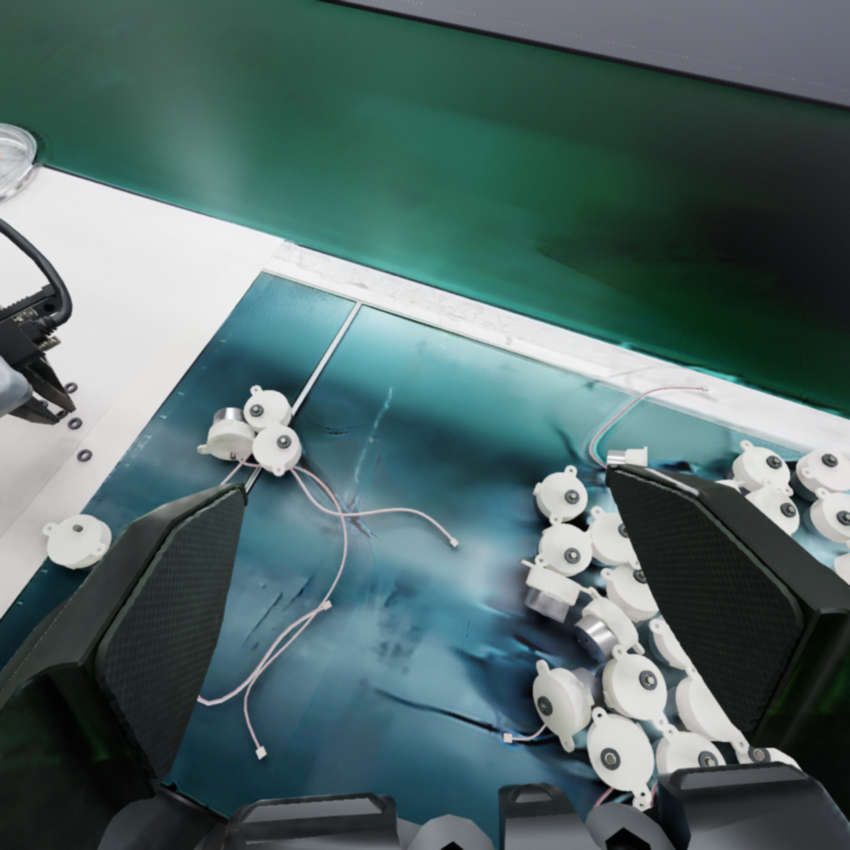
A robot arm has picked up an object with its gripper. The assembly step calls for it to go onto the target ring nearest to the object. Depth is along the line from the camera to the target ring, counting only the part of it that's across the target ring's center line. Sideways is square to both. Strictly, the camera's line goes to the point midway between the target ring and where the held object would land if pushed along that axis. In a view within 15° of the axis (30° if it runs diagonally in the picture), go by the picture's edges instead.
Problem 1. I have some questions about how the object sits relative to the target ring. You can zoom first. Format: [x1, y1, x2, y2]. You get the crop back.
[10, 360, 110, 460]
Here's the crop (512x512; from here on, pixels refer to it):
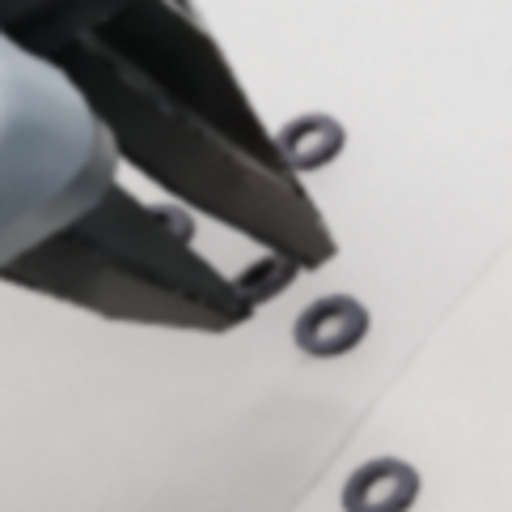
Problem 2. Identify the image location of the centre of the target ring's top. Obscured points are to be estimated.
(327, 322)
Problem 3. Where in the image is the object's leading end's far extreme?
(257, 278)
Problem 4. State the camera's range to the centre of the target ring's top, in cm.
43.0 cm
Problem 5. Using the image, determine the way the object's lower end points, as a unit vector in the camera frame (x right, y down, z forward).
[0.27, 0.68, 0.68]
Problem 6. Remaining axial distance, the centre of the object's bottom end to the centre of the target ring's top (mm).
11.7 mm
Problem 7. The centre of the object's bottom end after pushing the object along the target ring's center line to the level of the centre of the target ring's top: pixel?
(323, 324)
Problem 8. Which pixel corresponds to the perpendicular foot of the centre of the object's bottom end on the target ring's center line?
(272, 283)
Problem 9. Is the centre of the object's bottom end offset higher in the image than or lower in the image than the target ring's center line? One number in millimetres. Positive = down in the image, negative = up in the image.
+0.4
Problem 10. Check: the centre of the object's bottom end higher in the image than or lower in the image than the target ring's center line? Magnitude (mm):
0.4 mm lower
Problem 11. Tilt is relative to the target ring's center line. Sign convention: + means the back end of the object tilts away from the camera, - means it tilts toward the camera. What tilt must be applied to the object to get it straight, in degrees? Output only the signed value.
-24
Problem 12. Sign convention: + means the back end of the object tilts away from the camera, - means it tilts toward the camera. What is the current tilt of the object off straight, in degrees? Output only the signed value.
+24
